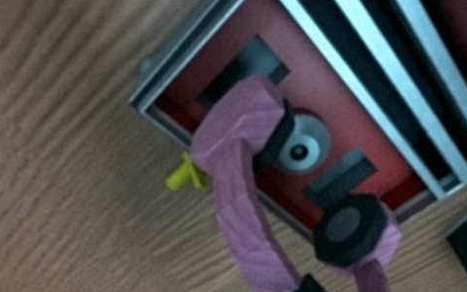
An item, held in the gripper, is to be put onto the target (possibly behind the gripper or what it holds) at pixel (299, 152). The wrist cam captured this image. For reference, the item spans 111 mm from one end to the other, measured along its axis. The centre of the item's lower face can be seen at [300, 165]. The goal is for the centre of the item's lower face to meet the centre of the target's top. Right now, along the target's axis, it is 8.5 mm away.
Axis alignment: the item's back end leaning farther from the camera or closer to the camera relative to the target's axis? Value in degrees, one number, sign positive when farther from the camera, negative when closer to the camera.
-1

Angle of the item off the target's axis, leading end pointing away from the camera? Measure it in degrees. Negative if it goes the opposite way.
+1

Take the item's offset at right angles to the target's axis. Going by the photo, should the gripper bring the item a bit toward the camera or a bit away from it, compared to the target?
A bit toward the camera, 2.8 mm.

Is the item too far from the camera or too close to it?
Too far from the camera, by 2.8 mm.

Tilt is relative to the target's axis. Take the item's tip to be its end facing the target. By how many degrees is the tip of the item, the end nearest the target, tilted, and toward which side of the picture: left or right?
2° to the right

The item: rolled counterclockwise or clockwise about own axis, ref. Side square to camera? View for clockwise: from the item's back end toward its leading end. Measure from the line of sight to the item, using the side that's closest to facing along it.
counterclockwise

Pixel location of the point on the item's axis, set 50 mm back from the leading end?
[311, 226]

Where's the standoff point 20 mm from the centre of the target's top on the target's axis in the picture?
[304, 173]

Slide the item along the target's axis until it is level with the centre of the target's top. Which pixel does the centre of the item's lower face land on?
[298, 157]

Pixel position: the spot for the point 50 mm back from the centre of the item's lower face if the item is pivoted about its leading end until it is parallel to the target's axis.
[315, 227]
